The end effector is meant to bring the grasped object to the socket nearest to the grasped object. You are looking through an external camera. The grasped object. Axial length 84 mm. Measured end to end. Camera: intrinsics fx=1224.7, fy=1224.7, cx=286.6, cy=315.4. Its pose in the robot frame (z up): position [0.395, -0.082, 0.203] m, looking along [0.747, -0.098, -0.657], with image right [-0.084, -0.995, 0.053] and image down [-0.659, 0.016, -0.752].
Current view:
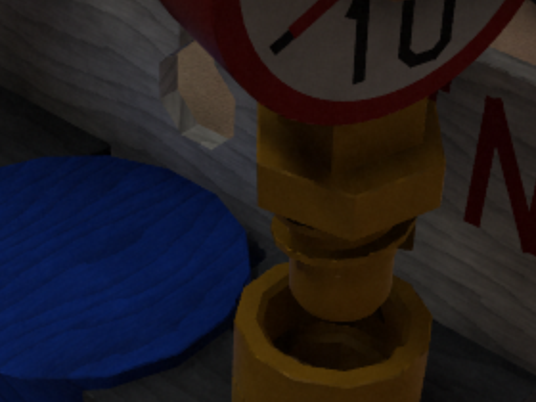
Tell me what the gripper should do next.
Swing the grasped object's top 4° further from the camera, pivoting on its lower end. Then slide it straight in.

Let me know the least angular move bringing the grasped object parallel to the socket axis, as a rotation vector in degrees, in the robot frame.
[3, 3, 0]

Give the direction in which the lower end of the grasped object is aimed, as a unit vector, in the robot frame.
[0.06, -0.04, -1.00]
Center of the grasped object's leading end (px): (339, 291)
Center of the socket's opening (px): (334, 316)
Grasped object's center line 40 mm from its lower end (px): (353, 57)
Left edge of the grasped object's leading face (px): (290, 287)
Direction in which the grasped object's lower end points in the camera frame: [-0.01, 0.71, 0.70]
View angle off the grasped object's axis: 47°
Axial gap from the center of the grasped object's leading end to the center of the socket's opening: 0.0047 m
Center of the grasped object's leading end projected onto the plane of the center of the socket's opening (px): (337, 315)
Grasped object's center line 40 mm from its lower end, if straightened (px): (365, 47)
